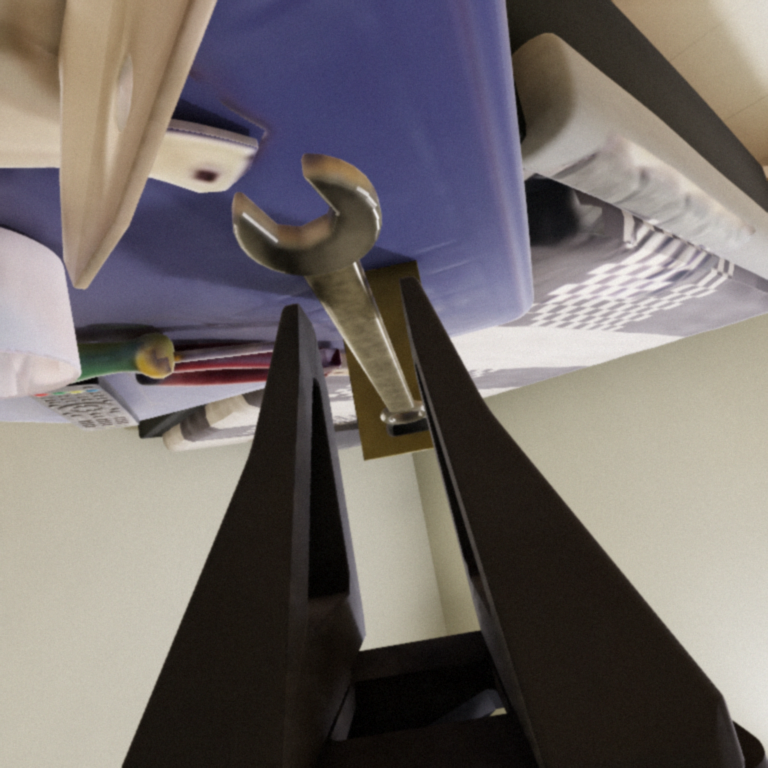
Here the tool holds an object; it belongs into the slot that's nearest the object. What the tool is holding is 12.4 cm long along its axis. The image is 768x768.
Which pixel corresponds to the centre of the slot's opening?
(412, 424)
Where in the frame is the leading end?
(408, 419)
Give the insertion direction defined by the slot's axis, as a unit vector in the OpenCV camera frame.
[0.11, 0.15, 0.98]
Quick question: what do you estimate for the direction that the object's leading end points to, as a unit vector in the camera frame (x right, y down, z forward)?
[0.18, 0.34, 0.92]
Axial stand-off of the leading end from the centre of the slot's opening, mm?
Hard to tell from nearly end-on: probably 19 to 40 mm. A look from the side would help.
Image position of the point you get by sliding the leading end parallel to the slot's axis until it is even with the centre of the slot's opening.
(412, 424)
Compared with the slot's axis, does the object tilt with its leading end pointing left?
No
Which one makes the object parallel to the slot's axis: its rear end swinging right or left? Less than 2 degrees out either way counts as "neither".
Right
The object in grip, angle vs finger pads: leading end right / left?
Right
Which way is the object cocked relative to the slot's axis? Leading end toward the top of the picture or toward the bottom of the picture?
Down
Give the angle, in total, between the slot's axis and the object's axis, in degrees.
12.1 degrees
